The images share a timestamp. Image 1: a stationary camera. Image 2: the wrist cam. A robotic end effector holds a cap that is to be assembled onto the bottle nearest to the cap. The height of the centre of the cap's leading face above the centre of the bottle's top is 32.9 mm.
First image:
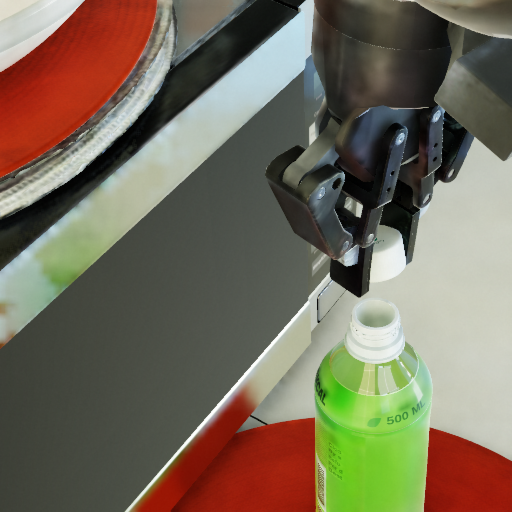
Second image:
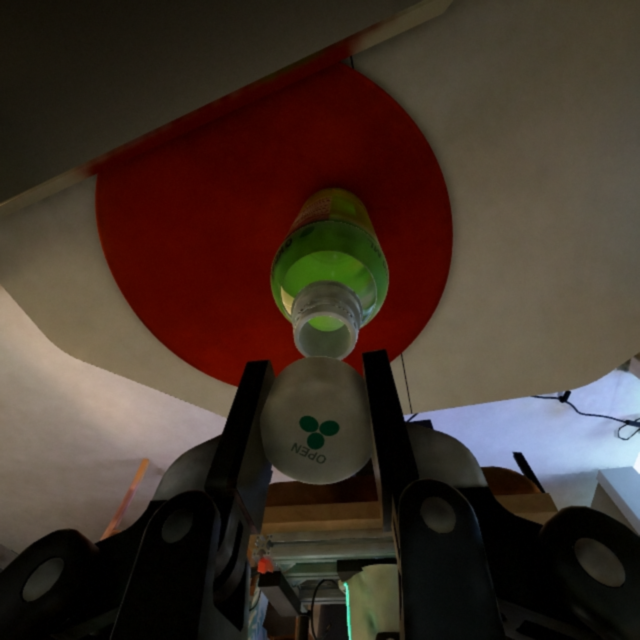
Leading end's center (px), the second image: (320, 400)
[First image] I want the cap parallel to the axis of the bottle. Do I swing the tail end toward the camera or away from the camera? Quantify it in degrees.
10.8° toward
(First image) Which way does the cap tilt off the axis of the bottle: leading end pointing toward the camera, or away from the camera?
Toward
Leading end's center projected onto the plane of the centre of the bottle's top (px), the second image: (324, 339)
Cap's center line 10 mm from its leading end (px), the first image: (374, 251)
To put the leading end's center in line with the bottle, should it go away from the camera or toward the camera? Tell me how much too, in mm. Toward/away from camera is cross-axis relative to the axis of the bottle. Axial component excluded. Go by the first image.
0.3 mm away
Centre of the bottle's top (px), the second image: (324, 338)
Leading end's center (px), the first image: (376, 267)
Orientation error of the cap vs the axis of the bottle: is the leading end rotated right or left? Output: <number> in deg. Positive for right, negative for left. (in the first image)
9.4
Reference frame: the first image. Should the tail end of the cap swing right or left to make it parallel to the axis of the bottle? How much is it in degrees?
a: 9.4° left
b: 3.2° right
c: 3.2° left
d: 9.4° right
d
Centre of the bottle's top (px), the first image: (375, 313)
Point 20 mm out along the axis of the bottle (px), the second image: (322, 371)
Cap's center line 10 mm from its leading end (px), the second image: (318, 420)
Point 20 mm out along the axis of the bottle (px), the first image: (376, 285)
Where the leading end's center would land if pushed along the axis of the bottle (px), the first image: (375, 313)
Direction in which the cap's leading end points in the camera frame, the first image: [0.19, 0.85, 0.49]
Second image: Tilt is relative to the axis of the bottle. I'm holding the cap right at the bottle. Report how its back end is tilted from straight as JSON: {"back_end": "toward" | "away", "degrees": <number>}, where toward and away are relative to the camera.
{"back_end": "toward", "degrees": 14.3}
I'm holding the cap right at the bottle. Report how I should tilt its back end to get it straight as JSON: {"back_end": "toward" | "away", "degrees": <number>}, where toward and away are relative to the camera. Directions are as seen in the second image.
{"back_end": "away", "degrees": 14.3}
